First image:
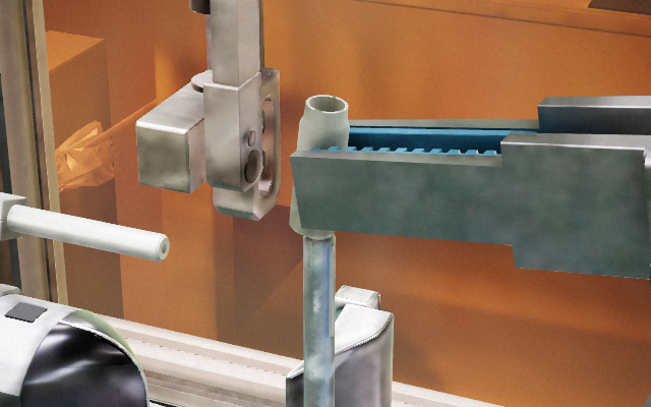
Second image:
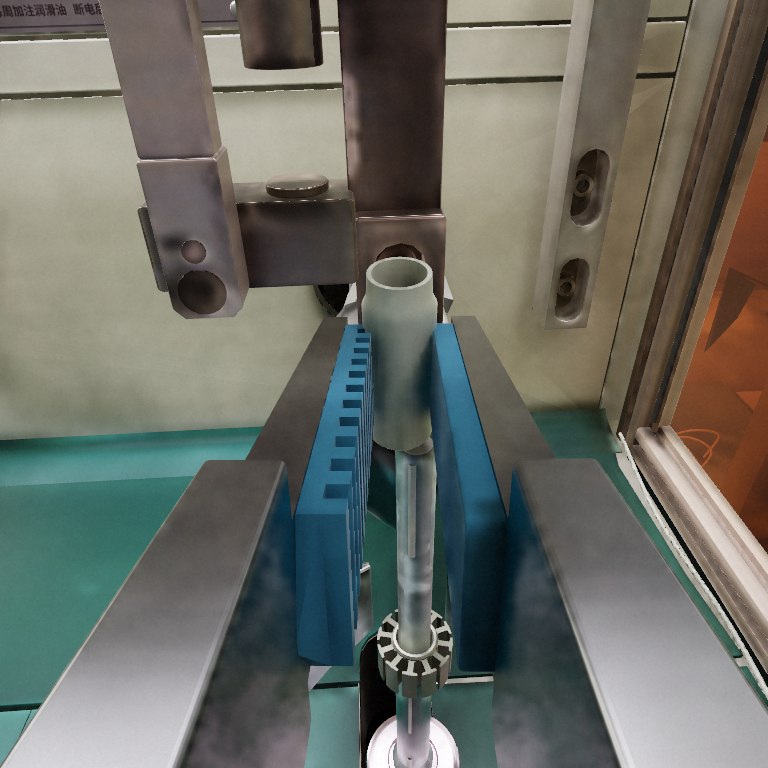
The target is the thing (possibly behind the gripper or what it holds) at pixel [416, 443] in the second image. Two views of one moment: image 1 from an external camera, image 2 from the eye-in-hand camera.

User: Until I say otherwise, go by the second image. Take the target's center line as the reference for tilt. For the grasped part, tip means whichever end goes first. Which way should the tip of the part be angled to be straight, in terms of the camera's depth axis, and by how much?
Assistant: Toward the camera, 6°
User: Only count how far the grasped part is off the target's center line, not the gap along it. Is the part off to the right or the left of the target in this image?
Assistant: The left
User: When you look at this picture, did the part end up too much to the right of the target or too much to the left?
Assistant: left
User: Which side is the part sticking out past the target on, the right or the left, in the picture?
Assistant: left
